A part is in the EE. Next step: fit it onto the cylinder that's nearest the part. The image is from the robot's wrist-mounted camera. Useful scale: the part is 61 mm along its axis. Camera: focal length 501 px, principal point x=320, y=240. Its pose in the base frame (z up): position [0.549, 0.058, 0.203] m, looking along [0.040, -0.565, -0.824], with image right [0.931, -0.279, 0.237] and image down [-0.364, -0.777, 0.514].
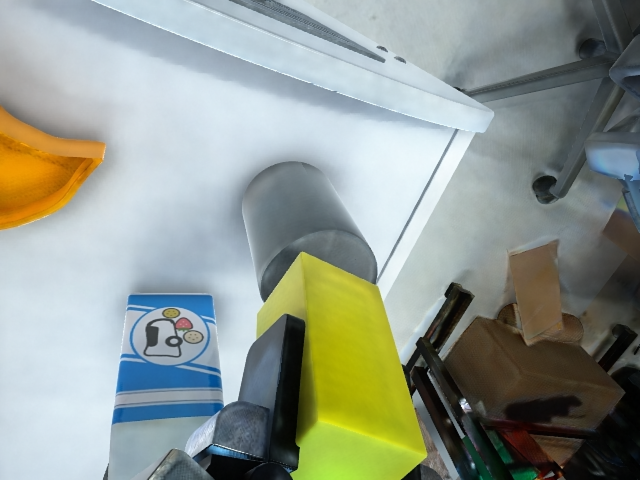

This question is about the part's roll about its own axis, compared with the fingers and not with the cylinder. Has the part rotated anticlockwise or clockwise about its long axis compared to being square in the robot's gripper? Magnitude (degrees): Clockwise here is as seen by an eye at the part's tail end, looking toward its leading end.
anticlockwise, 2.1 degrees
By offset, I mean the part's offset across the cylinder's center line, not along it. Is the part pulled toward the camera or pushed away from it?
pulled
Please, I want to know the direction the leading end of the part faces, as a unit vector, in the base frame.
[0.15, -0.02, -0.99]
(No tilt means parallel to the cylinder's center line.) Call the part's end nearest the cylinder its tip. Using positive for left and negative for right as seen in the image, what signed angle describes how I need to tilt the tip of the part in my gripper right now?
8.8°
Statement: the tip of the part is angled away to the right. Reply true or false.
true
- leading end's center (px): x=317, y=299
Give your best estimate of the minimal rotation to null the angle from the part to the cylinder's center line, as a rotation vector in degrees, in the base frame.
[1, 9, 0]
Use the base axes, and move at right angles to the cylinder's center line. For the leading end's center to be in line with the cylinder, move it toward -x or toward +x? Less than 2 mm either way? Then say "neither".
+x
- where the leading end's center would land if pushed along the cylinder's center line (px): x=306, y=271
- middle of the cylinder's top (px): x=320, y=281
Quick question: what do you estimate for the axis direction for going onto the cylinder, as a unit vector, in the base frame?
[0.00, 0.00, -1.00]
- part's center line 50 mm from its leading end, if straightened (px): x=364, y=425
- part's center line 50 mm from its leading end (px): x=334, y=433
